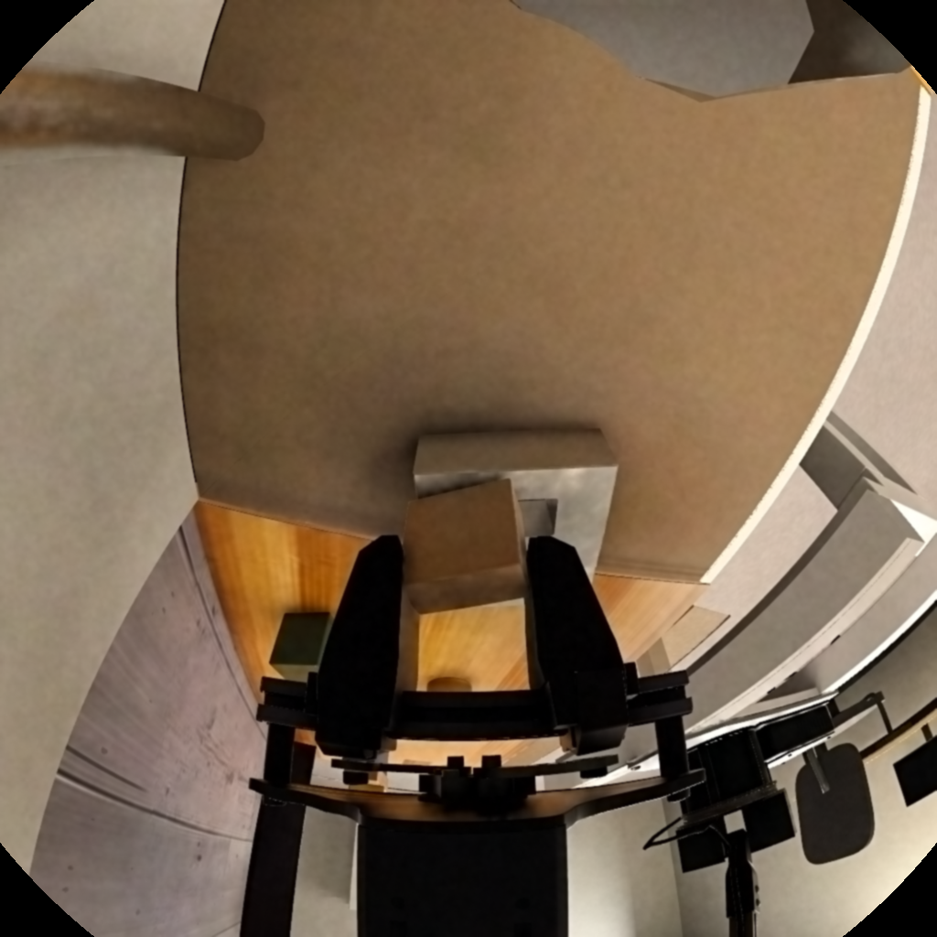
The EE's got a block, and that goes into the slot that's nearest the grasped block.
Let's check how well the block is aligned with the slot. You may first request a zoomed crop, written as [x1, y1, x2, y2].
[280, 390, 650, 760]
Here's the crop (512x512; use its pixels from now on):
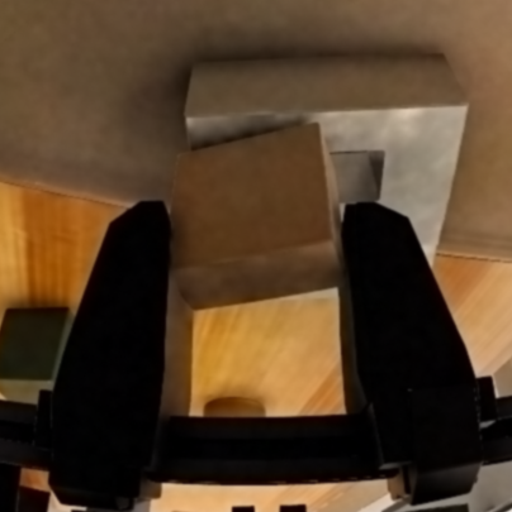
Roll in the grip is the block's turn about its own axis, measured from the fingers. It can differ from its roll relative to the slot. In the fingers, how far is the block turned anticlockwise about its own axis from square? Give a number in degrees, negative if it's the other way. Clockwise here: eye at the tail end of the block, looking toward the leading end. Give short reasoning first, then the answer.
Across its leading end, its midline runs from [190, 175] to [327, 144]
Square in the fingers, that would run from [185, 163] to [329, 157]
So it's rolled about 15° anticlockwise
Answer: +15
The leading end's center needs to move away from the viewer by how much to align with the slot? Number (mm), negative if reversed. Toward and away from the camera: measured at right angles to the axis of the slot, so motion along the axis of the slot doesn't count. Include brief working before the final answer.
Leading end at [256, 161], slot at [312, 180]
Gap along the axis ≈ 1.8 mm
Pushed straight in, it lands at [256, 155]
Its miss has a component of 27.9 px toward the viewer
Scale that way ≈ 3.55 px/mm
Offset = 27.9 / 3.55 = 7.9 mm
Answer: +7.9
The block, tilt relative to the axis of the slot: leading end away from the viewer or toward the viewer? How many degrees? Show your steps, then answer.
If it were straight, the block would be seen about 41° from end-on
It's seen about 45° from end-on
Its tail end leans 45 - 41 = 4° away from the viewer, so its leading end points toward the viewer
Answer: toward, 4 degrees
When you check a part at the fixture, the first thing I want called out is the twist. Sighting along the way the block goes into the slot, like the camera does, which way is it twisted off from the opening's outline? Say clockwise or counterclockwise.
counterclockwise
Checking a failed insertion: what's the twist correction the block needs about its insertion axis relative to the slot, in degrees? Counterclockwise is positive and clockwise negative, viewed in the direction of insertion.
-15°
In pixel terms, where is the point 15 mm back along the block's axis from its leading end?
[256, 217]
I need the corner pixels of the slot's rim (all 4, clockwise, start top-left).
[239, 156], [385, 149], [379, 201], [244, 207]
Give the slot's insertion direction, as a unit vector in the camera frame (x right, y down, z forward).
[0.00, -0.58, 0.82]
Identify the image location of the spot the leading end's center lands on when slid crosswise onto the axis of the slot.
[313, 185]
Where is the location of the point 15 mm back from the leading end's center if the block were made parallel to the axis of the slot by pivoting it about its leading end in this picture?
[256, 213]
